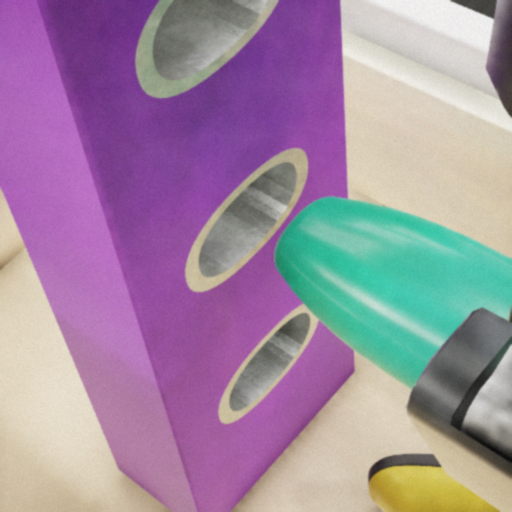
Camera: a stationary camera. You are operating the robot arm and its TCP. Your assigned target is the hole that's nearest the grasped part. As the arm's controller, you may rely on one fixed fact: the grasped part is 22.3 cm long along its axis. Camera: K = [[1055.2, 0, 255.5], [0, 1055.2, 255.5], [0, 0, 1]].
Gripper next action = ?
Swing the grasped part's back end 3 degrees towards the camera, pivoting on its leading end. Move the grasped part 5 mm down in the image and 1 mm away from the camera. Then guide it straight in.
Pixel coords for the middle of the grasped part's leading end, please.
[295, 226]
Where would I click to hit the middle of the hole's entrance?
[249, 219]
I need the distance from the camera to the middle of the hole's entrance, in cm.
30.7 cm
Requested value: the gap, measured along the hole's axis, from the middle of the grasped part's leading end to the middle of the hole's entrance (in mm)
15
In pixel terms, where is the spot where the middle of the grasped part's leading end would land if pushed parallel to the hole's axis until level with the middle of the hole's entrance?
[255, 203]
